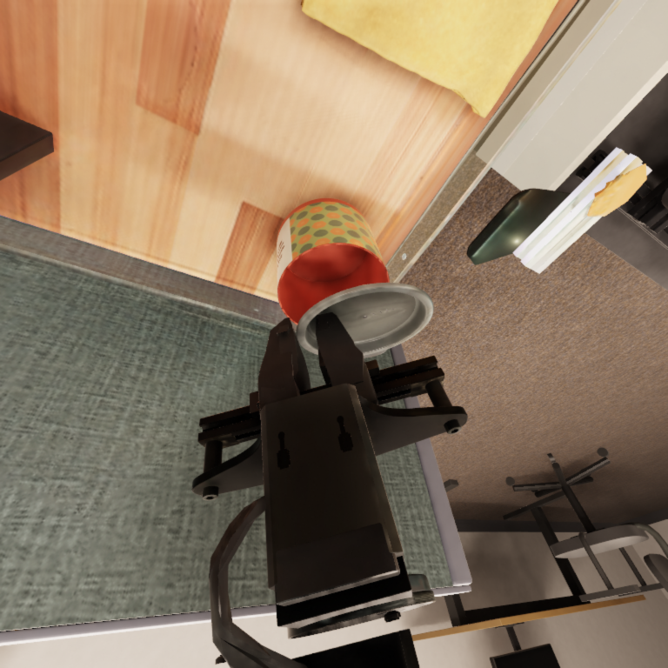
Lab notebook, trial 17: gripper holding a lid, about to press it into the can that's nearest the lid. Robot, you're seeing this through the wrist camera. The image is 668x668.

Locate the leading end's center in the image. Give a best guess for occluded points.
(362, 316)

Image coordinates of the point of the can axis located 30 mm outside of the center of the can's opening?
(342, 330)

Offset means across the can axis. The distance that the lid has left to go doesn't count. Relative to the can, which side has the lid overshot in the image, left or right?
Right

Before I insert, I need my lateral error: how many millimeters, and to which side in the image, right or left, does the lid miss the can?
11.5 mm, right

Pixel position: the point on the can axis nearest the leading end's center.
(341, 329)

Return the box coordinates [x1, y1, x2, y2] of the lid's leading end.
[305, 280, 418, 342]

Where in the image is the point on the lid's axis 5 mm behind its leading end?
(364, 325)

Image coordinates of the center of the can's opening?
(334, 293)

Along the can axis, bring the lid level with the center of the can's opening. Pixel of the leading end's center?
(352, 281)

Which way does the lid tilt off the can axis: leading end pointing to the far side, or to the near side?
near side

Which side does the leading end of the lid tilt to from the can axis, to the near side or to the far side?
near side

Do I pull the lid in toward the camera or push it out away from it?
Push it out away from the camera, 5.4 mm.
